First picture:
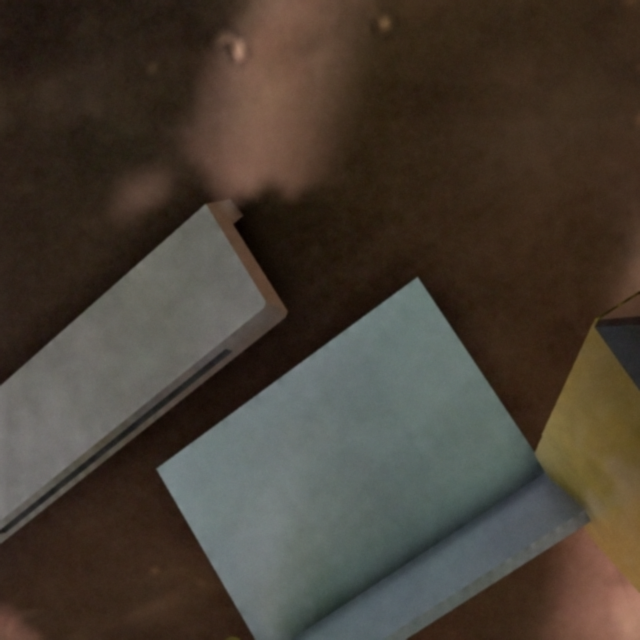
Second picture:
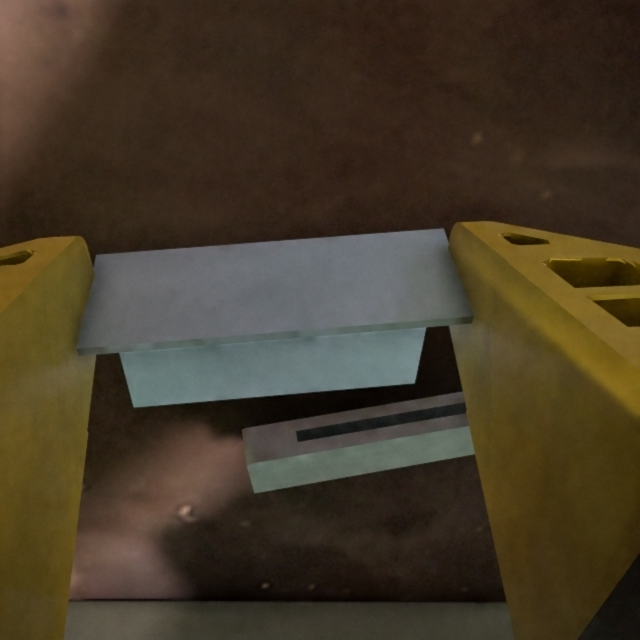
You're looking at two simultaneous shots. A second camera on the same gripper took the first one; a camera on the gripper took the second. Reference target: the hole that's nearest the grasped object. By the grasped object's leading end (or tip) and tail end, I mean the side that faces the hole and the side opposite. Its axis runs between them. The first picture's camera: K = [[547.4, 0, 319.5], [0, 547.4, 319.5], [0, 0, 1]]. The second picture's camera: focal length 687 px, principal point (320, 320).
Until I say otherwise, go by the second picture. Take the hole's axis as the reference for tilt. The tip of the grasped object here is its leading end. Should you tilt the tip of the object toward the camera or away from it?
away

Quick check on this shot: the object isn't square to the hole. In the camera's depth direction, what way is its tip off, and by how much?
Toward the camera, 14.9°

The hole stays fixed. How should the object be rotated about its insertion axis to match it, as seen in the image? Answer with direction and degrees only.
counterclockwise 5.1 degrees

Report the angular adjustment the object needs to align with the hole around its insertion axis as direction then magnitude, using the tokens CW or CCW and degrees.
CCW 5.1

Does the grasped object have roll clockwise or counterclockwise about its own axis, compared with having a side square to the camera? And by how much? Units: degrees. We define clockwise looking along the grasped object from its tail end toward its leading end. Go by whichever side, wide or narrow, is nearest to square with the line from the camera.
Clockwise, 2.5°

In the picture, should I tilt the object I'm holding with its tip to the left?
Yes

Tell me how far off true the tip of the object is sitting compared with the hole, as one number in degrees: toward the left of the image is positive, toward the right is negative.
-4.5°
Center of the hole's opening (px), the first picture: (107, 447)
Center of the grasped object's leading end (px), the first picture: (282, 376)
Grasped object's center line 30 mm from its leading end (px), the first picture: (388, 526)
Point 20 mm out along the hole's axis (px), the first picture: (152, 555)
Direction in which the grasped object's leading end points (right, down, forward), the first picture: [-0.58, -0.81, 0.11]
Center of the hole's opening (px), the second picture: (434, 413)
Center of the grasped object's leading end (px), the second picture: (275, 392)
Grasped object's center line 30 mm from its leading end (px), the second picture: (262, 281)
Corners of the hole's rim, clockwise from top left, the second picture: (295, 431), (564, 385), (568, 395), (297, 442)
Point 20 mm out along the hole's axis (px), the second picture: (451, 373)
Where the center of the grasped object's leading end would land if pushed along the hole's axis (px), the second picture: (277, 404)
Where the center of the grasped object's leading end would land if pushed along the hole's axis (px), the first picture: (265, 345)

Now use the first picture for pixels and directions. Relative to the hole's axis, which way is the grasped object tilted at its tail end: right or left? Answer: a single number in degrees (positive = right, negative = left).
7.0
